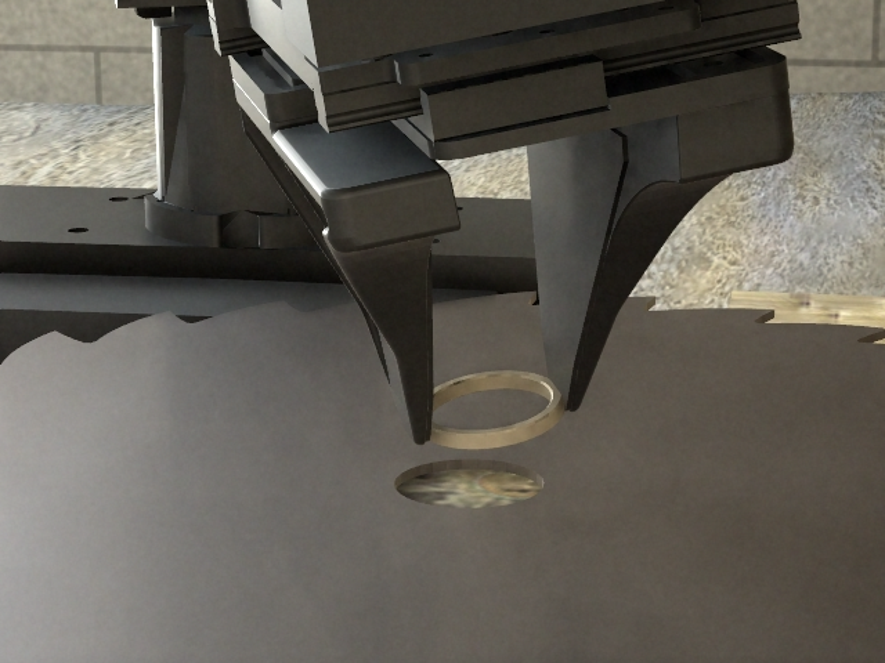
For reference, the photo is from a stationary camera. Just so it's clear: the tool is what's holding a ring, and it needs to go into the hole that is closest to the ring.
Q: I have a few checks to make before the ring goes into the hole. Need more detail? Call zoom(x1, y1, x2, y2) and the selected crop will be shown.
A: zoom(340, 330, 660, 650)
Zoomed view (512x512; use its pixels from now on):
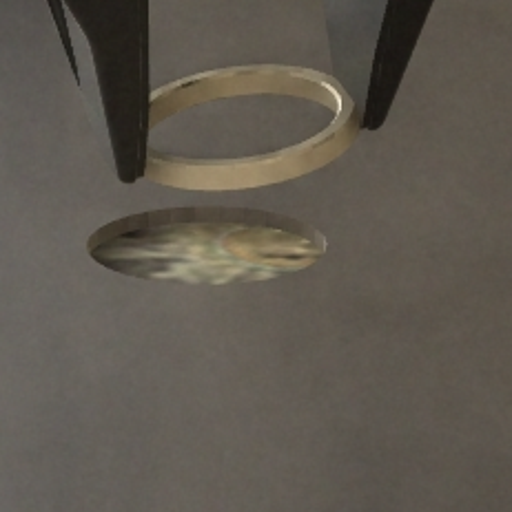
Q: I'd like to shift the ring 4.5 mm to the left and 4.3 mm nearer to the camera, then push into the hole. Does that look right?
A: Not yet. Swing the ring's tail end 7° to the right and 8° further from the camera, pivoting on its bottom. Then make that move, and slide it straight in.
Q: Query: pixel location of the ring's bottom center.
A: [241, 137]
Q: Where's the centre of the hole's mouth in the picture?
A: [206, 244]
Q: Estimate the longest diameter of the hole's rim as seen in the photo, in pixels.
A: 240 px
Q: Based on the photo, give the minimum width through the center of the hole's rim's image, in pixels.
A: 77 px
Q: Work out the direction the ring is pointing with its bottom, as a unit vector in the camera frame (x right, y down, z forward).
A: [0.13, 0.91, 0.39]
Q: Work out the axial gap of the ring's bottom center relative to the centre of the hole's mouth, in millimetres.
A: 12.8 mm
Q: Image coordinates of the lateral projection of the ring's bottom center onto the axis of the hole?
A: [205, 148]
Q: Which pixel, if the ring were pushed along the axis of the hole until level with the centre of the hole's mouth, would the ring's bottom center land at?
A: [241, 233]
